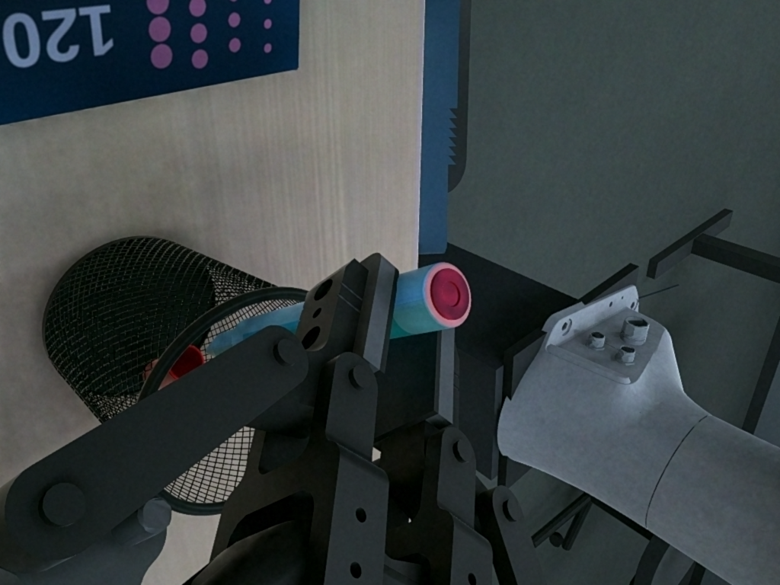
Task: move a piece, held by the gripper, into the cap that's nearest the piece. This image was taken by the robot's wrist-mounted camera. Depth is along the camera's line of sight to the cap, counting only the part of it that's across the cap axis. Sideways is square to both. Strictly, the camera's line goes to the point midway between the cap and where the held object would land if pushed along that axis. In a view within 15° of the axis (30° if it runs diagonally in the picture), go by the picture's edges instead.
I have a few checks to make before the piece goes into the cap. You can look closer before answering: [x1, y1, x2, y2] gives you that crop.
[150, 320, 260, 430]
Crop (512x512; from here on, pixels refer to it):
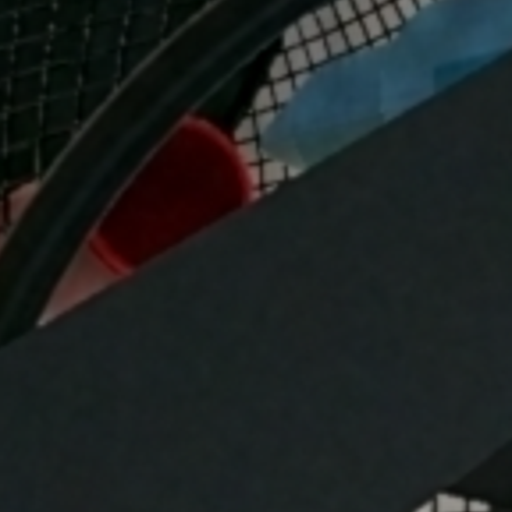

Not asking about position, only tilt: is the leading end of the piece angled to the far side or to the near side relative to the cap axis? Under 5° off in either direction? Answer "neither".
neither

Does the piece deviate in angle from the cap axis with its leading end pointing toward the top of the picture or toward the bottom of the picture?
Up

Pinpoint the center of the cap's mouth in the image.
(169, 199)

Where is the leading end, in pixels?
(275, 142)

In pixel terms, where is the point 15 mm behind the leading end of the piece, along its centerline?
(355, 123)

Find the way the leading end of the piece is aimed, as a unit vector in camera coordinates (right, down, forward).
[-0.64, 0.17, 0.75]

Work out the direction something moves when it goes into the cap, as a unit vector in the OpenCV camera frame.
[-0.57, 0.23, 0.79]

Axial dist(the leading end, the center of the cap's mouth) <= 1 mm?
No

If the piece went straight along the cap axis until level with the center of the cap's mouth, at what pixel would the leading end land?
(168, 190)

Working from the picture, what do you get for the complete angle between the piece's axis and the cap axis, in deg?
6
